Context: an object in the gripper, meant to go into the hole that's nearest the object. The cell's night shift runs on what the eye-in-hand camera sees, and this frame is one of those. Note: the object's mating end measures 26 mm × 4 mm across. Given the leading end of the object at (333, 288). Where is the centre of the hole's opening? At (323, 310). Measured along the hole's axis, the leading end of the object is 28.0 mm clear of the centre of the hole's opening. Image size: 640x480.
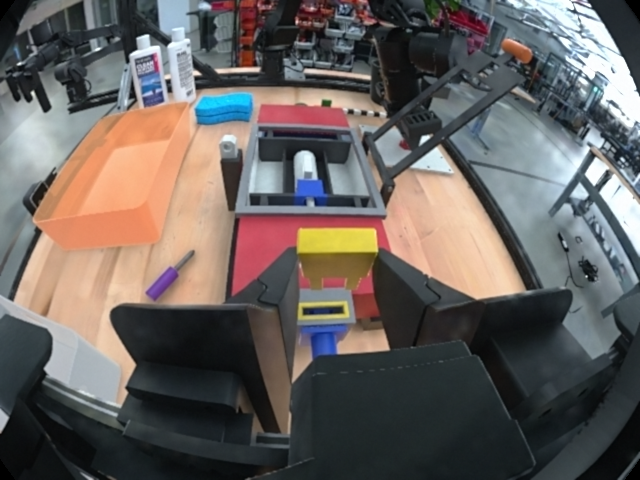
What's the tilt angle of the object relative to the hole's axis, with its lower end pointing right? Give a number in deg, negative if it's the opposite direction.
5

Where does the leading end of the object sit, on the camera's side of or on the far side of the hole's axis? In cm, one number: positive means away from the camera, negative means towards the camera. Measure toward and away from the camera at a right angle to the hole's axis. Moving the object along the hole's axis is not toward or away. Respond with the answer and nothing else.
0.25

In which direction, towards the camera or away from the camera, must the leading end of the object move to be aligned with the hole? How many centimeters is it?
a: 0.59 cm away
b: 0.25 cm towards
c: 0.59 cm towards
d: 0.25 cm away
b

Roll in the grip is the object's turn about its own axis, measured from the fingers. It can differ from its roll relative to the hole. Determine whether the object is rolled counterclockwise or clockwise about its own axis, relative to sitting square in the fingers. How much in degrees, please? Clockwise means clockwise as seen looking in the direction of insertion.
clockwise, 2°

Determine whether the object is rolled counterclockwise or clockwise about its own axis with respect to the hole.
clockwise

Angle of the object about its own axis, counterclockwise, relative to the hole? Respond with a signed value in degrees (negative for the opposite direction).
-5

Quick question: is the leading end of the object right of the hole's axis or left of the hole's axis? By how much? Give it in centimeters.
right, 0.15 cm

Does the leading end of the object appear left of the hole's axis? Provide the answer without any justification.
no

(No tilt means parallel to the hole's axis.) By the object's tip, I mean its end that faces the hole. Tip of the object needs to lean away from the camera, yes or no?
No

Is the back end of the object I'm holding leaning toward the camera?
Yes.
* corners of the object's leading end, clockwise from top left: (312, 286), (354, 286), (354, 290), (312, 291)
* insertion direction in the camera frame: [-0.12, 0.61, 0.78]
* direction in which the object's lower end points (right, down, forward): [0.02, 0.47, 0.88]
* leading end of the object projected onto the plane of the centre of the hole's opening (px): (326, 307)
